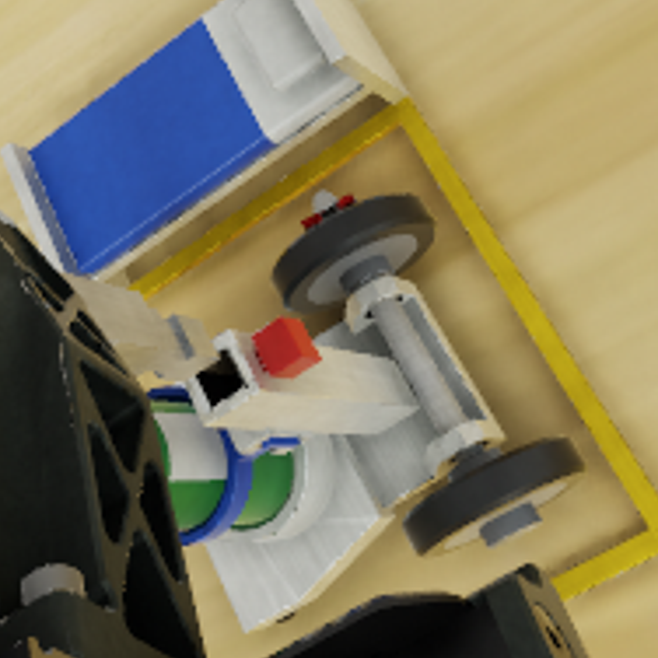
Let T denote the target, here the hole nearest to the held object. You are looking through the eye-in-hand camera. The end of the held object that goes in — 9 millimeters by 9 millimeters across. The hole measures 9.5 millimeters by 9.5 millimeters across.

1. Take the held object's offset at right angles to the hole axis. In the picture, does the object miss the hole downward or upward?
It misses upward in the picture.

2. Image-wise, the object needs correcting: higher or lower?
Lower

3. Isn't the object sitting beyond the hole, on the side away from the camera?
No

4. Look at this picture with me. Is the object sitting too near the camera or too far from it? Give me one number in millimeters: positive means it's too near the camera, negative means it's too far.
+5.4 mm
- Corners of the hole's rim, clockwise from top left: (187, 368), (224, 343), (245, 386), (207, 411)
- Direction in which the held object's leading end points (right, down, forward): [0.45, 0.23, 0.86]
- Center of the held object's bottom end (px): (199, 352)
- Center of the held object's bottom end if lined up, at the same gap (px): (173, 372)

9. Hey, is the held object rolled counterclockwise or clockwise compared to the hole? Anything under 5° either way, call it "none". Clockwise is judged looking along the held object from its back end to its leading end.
none
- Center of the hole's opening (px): (215, 377)
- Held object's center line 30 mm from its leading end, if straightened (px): (115, 339)
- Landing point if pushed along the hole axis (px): (241, 358)

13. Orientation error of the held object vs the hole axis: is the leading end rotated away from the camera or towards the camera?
Away

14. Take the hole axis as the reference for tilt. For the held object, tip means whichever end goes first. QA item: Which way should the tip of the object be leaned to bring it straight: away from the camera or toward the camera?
The tip should be leaned 5.2° toward the camera.
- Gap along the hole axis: 17.3 mm
